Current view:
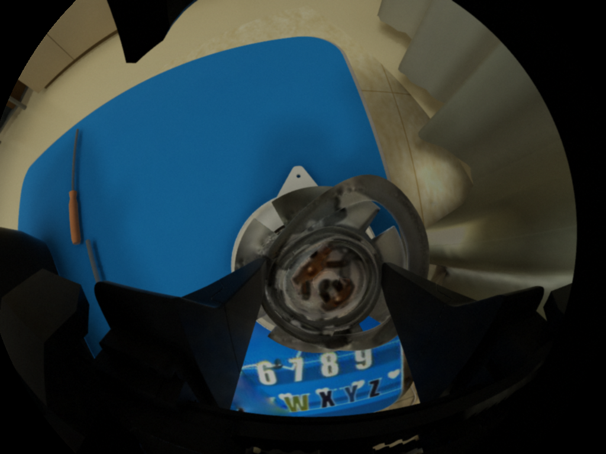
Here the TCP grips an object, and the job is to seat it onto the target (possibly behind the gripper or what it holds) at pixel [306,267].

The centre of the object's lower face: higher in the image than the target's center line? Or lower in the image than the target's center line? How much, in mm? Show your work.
Leading end at (322, 276), target at (306, 267)
Gap along the axis ≈ 27.8 mm
Pushed straight on, it lands at (319, 271)
Its miss has a component of 4.3 px toward the bottom of the picture
Scale that way ≈ 1.45 px/mm
Offset = 4.3 / 1.45 = 3.0 mm
=> Lower, 3.0 mm

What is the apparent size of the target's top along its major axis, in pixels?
151 px

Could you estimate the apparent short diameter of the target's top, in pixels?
148 px

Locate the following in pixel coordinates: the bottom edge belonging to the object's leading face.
(320, 351)

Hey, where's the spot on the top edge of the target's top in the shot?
(306, 190)

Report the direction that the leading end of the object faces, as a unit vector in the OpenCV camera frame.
[-0.01, -0.02, 1.00]

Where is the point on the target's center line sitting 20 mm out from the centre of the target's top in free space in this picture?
(307, 269)

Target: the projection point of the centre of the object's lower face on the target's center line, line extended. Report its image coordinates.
(307, 271)
